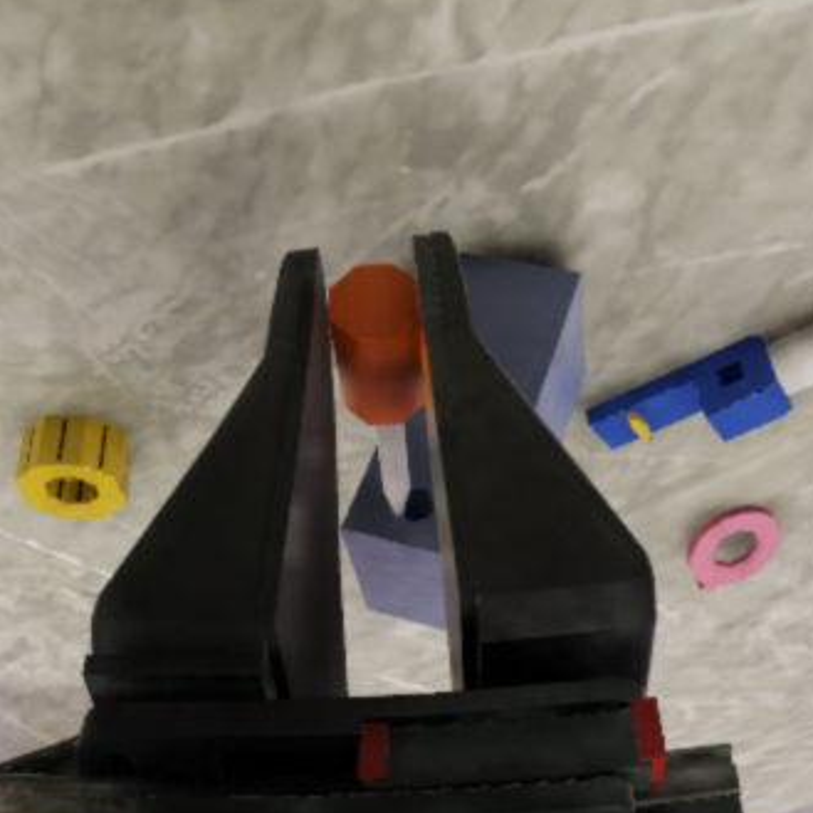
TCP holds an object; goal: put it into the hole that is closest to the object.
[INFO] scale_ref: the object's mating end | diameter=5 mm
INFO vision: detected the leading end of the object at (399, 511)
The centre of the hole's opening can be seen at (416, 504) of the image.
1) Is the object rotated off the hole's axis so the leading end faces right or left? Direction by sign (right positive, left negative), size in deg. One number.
-4

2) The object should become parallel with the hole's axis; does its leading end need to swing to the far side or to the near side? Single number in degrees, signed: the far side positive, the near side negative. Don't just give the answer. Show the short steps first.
If it were straight, the object would be seen about 30° from end-on
It's seen about 25° from end-on
Its back end leans 30 - 25 = 5° to the near side, so its leading end points to the far side
Answer: -5

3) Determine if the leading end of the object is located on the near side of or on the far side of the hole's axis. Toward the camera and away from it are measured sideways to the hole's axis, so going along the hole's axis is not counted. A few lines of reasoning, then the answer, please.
Leading end at (399, 511), hole at (416, 504)
Gap along the axis ≈ 3.4 mm
Pushed straight in, it lands at (401, 519)
Its miss has a component of 10.6 px to the near side
Scale that way ≈ 4.24 px/mm
Offset = 10.6 / 4.24 = 2.5 mm
Answer: Near side
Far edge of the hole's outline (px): (412, 489)
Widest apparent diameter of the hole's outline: 38 px
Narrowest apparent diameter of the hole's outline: 32 px
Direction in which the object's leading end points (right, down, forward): [0.16, 0.65, 0.74]
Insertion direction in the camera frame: [0.23, 0.70, 0.68]
